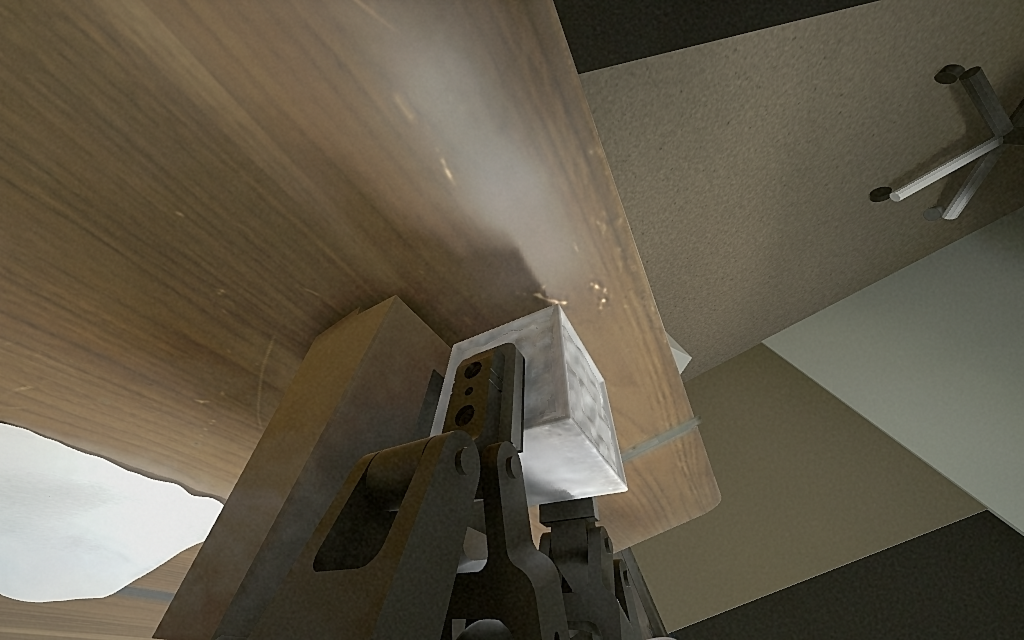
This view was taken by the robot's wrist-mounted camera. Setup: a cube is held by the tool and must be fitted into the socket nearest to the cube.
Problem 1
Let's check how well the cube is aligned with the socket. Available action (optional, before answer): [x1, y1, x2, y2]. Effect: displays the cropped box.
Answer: [280, 240, 680, 640]
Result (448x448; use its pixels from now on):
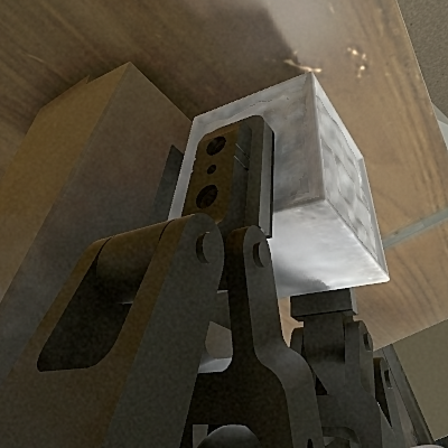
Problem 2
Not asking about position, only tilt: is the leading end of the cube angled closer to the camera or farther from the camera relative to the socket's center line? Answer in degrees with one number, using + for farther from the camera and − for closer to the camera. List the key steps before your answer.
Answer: If it were straight, the cube would be seen about 56° from end-on
It's seen about 57° from end-on
Its back end leans 57 - 56 = 1° farther from the camera, so its leading end points closer to the camera
=> -1
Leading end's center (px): [222, 207]
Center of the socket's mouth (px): [201, 234]
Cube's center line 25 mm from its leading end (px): [279, 191]
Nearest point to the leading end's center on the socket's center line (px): [226, 228]
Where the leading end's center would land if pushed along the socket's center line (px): [197, 213]
